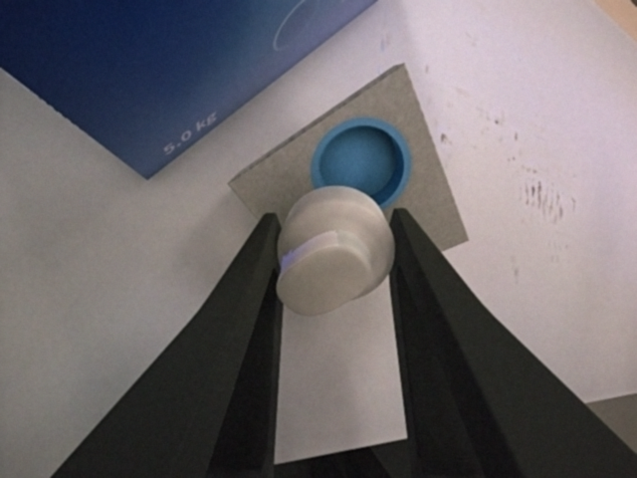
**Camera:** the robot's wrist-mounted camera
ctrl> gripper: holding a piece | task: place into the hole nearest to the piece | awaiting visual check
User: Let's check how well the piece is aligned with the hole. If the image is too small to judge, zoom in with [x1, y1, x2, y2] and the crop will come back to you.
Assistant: [190, 70, 490, 370]
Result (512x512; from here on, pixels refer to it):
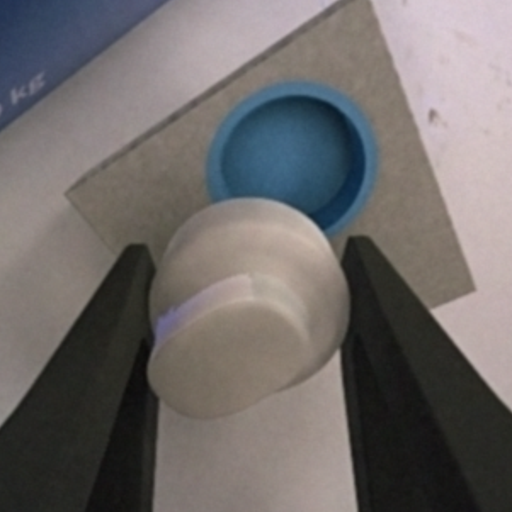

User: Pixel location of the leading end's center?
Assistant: (247, 282)

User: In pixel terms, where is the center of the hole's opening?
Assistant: (290, 174)

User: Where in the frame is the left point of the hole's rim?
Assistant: (219, 188)

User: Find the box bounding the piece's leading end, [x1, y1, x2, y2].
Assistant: [161, 197, 335, 353]

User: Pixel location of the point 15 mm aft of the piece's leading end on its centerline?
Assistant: (248, 323)

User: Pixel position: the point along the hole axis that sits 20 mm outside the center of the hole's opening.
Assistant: (300, 203)

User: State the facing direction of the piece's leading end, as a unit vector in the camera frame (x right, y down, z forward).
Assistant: [0.05, -0.45, 0.89]

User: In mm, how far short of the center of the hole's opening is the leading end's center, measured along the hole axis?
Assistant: 33 mm

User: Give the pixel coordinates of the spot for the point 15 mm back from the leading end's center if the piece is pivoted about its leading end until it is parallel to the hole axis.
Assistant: (249, 329)

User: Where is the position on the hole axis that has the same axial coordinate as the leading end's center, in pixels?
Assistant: (309, 229)

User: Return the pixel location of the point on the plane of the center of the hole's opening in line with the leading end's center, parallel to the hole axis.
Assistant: (245, 217)

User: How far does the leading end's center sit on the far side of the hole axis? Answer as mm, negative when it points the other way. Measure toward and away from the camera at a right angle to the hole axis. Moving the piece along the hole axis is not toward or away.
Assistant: 9

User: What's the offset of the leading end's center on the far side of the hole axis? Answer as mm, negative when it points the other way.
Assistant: 9

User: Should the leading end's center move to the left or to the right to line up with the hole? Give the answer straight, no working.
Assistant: right

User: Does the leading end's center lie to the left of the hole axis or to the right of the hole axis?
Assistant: left

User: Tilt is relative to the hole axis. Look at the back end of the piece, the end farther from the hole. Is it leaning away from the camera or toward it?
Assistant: Toward it
